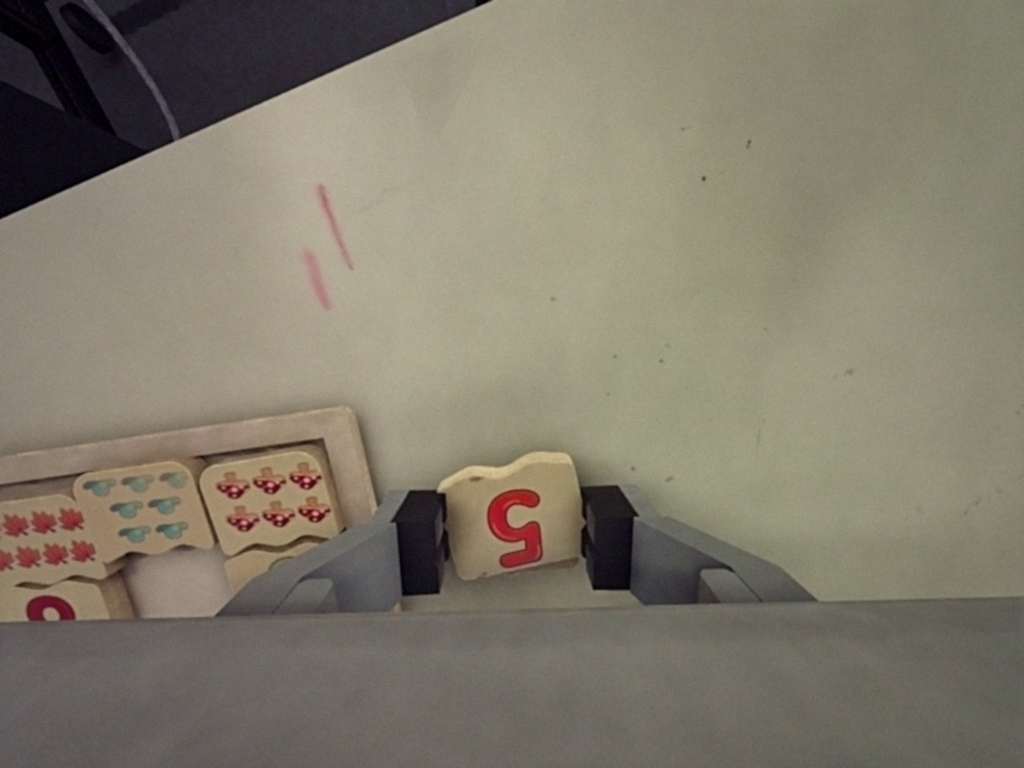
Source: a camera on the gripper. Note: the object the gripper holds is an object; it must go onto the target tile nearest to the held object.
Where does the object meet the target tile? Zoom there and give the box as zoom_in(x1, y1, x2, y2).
zoom_in(360, 340, 640, 620)
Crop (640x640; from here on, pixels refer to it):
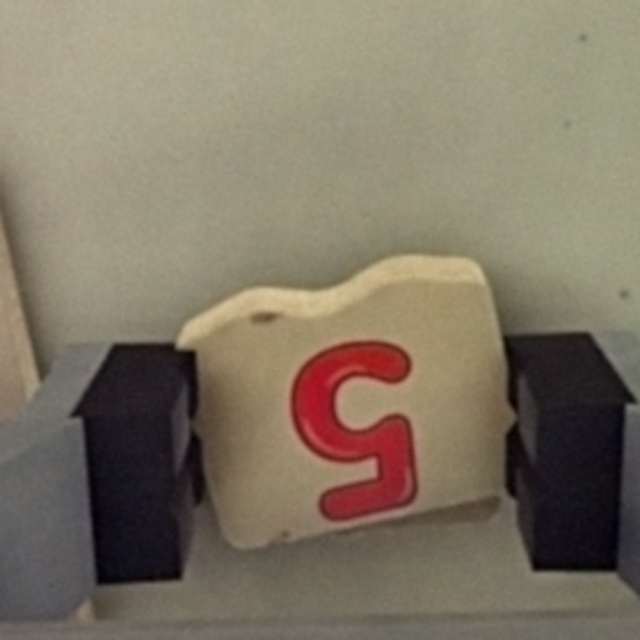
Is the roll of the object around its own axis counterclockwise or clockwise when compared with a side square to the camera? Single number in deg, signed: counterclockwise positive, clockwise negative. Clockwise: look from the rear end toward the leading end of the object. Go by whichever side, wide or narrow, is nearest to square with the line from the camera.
+11.7
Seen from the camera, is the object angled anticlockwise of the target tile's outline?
Yes
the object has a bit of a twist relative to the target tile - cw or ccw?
ccw
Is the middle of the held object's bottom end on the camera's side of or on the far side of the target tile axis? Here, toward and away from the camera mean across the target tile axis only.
camera's side
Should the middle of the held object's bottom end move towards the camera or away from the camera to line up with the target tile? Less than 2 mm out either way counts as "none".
away
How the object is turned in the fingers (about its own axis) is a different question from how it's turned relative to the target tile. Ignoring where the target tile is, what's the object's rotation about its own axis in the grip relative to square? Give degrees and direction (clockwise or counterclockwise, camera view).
12.3° counterclockwise
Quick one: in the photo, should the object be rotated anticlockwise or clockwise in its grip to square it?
It should be rotated clockwise in its grip.
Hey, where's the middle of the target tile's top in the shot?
(353, 434)
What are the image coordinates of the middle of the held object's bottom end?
(350, 382)
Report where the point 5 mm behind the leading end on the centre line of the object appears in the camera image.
(351, 406)
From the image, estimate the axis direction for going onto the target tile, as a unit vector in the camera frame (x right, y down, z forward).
[0.00, -0.17, 0.99]
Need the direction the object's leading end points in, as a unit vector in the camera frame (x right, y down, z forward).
[-0.01, -0.18, 0.98]
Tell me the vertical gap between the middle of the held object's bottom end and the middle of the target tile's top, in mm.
3.3 mm
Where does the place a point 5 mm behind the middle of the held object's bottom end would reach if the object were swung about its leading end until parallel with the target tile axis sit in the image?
(351, 406)
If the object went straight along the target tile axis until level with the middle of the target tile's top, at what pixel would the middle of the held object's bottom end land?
(350, 368)
